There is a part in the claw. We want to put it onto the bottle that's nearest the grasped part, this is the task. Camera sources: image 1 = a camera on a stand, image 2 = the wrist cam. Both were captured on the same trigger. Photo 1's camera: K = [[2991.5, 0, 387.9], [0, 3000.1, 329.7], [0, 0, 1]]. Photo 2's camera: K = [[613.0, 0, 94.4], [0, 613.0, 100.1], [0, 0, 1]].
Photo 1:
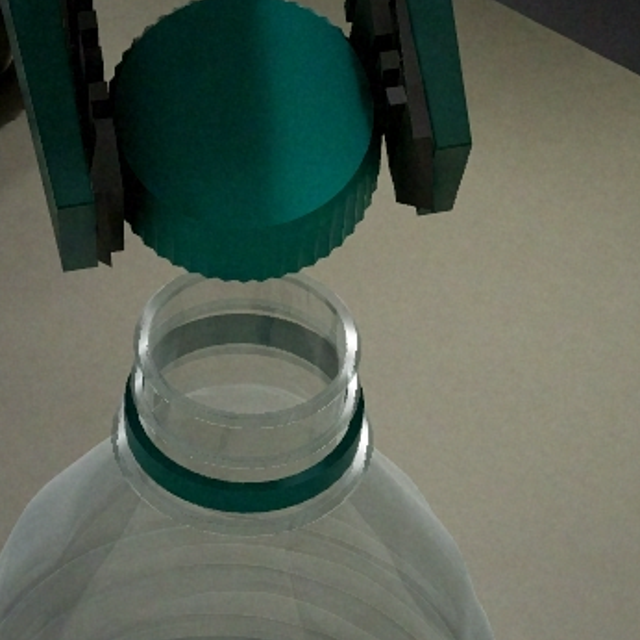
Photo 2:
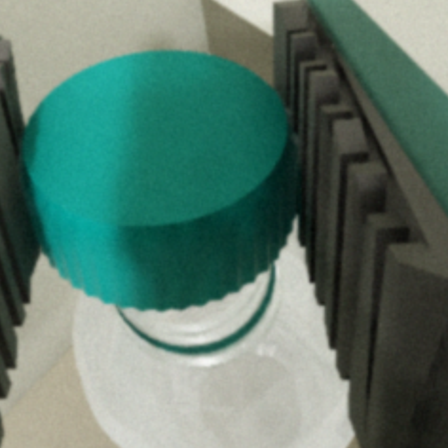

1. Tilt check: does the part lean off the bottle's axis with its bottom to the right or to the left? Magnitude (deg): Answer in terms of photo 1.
right, 1°

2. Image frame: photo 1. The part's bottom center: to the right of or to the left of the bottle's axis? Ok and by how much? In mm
left, 1.8 mm

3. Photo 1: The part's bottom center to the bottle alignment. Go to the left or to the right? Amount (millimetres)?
right, 1.8 mm

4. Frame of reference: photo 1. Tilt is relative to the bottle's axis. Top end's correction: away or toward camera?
away

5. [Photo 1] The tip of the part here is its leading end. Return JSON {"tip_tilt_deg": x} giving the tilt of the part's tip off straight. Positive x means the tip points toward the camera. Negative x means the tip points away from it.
{"tip_tilt_deg": -21}

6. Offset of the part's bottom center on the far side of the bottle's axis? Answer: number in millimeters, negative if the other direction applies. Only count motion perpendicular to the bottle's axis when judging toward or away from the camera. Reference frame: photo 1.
2.4
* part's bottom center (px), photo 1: [242, 156]
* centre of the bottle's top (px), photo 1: [248, 337]
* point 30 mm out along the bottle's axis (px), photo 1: [258, 157]
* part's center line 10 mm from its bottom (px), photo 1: [243, 117]
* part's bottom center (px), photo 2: [160, 197]
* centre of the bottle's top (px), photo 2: [179, 245]
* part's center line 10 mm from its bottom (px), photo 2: [152, 137]
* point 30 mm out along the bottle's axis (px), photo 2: [146, 171]
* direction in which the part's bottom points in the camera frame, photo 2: [0.16, 0.78, 0.61]
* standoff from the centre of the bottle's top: 27.9 mm
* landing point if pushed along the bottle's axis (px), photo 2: [188, 261]
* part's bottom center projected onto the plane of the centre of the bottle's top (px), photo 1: [234, 322]
